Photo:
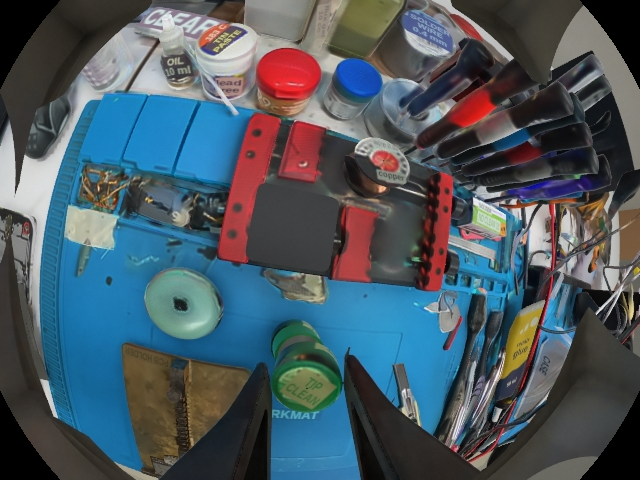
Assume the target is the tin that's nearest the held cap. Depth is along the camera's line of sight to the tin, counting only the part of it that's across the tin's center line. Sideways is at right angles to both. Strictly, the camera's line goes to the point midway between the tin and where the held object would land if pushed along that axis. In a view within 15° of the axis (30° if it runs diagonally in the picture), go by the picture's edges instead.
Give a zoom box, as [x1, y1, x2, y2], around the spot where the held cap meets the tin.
[260, 320, 360, 420]
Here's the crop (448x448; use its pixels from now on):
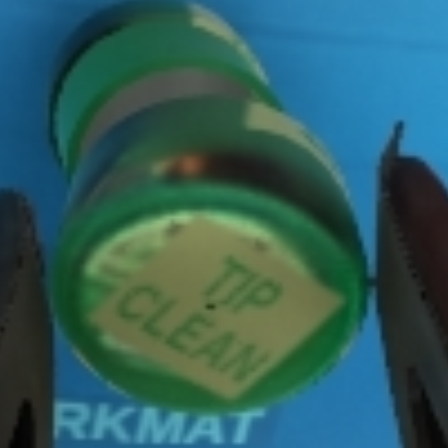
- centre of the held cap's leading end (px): (208, 222)
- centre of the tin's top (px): (182, 163)
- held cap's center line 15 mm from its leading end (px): (210, 294)
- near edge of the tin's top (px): (137, 66)
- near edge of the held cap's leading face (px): (154, 103)
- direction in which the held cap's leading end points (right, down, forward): [-0.06, 0.04, 1.00]
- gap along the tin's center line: 10.2 mm
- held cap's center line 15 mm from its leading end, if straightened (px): (243, 292)
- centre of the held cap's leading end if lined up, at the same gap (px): (201, 202)

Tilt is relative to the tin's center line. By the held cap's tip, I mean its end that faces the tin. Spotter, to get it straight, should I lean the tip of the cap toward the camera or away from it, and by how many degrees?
Toward the camera, 4°

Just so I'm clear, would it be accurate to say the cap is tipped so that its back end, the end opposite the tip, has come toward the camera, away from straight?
Yes

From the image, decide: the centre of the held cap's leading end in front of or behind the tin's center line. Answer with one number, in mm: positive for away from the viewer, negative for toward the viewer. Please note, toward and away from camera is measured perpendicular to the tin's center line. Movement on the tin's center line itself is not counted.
2.7

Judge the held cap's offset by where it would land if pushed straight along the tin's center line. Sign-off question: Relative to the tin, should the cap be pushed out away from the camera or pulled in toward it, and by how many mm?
In toward the camera, 2.7 mm

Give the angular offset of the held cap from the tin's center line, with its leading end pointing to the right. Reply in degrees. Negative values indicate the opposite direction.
11

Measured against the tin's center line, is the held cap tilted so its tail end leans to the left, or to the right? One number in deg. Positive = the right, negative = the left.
-11
